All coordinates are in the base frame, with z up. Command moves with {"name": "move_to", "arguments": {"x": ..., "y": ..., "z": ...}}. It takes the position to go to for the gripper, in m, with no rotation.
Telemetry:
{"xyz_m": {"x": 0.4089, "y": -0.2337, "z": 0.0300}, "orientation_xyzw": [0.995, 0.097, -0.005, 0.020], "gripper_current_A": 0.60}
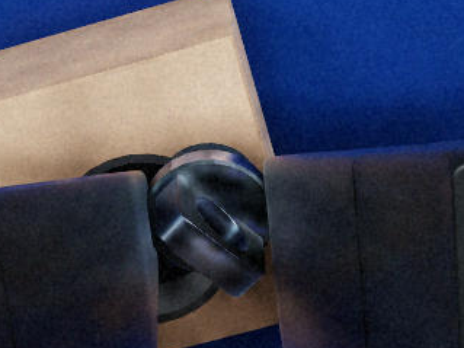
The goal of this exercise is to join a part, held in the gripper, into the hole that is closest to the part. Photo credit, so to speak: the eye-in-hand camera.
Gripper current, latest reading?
0.60 A
